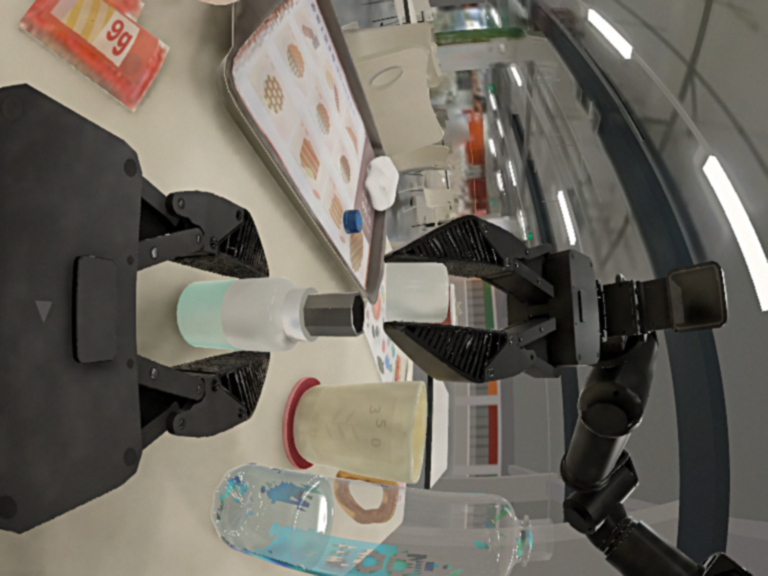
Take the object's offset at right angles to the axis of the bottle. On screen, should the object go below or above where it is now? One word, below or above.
below
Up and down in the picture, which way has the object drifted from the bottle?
Up
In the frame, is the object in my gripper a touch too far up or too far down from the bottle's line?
up
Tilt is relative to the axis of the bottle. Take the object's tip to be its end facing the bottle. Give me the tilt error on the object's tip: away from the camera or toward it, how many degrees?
Toward the camera, 13°
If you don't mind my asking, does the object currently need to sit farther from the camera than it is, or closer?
farther
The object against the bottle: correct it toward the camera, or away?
away
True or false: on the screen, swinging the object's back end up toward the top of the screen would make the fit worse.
False
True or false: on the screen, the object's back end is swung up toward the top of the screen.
False
